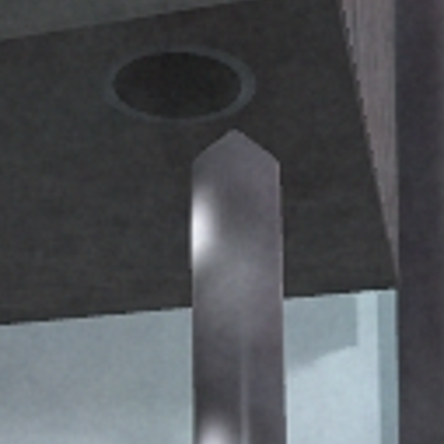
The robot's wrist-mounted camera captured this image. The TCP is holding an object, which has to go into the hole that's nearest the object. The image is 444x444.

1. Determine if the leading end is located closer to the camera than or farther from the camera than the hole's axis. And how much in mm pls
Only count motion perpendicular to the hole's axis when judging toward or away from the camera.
farther, 0.5 mm
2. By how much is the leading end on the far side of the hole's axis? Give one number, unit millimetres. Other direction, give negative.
0.5
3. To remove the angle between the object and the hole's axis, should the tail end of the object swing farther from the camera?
yes
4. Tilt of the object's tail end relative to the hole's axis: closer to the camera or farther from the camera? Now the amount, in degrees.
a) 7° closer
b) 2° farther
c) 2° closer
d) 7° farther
a
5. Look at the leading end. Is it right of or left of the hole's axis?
right
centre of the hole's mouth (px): (177, 87)
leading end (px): (234, 133)
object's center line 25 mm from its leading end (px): (239, 407)
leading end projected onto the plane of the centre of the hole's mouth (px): (233, 89)
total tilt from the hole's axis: 7°
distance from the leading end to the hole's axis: 4.9 mm
